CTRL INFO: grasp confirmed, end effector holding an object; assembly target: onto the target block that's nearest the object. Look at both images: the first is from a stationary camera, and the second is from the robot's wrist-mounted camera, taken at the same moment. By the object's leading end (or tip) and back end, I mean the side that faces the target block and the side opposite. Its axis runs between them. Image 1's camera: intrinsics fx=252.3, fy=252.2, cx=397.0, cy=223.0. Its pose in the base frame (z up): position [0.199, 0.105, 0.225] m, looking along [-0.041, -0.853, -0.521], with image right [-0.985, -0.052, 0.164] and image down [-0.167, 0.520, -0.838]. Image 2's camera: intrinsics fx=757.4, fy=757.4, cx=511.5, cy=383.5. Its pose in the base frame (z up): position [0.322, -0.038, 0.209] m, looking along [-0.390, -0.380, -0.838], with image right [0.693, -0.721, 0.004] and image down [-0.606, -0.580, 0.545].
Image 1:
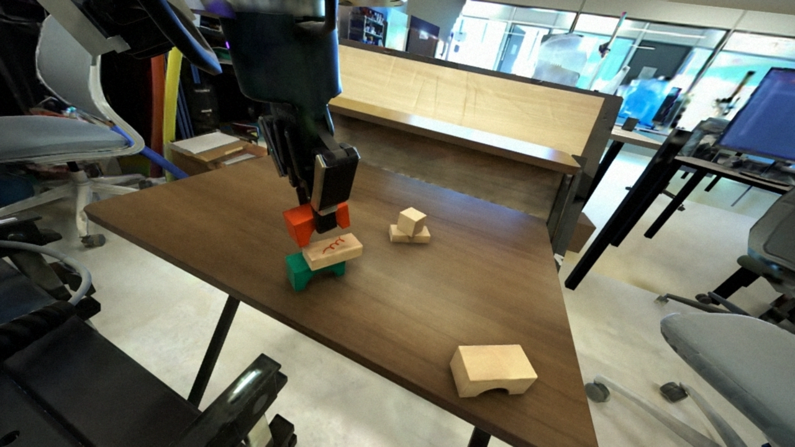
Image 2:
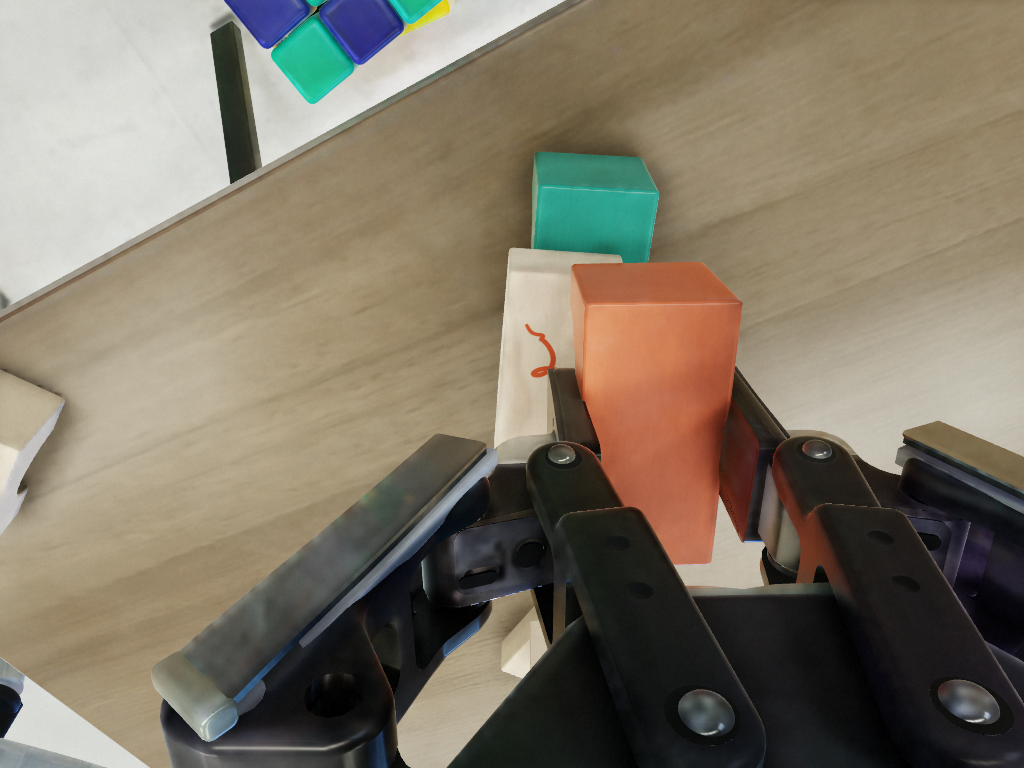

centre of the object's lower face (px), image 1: [320, 230]
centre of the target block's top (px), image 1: [333, 245]
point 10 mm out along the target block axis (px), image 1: [333, 238]
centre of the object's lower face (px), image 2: [629, 385]
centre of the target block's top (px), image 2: [555, 382]
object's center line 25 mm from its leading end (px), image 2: [650, 433]
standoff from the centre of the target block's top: 12.9 mm
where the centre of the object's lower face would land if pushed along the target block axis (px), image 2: [623, 357]
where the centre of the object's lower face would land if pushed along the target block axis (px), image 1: [320, 239]

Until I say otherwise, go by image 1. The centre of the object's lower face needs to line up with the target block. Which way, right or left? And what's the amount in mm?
right, 14.5 mm

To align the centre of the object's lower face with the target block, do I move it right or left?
right

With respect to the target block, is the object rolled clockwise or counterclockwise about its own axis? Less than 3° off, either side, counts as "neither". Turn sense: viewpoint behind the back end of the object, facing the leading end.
counterclockwise

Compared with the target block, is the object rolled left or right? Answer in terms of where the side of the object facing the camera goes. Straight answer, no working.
right

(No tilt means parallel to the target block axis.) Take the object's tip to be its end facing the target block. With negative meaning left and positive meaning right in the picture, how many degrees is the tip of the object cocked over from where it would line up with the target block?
9°

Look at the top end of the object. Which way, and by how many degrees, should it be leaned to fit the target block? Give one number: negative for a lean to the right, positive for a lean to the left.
-9°

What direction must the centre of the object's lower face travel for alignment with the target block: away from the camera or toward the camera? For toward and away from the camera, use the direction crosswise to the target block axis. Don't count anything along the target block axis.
toward

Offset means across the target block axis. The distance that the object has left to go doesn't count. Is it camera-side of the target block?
No.

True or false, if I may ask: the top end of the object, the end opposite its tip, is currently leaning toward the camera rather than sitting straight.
True

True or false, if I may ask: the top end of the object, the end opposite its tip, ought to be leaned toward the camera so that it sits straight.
False

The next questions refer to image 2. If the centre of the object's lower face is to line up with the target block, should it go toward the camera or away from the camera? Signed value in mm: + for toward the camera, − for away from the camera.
-4.0

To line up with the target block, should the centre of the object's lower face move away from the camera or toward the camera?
away
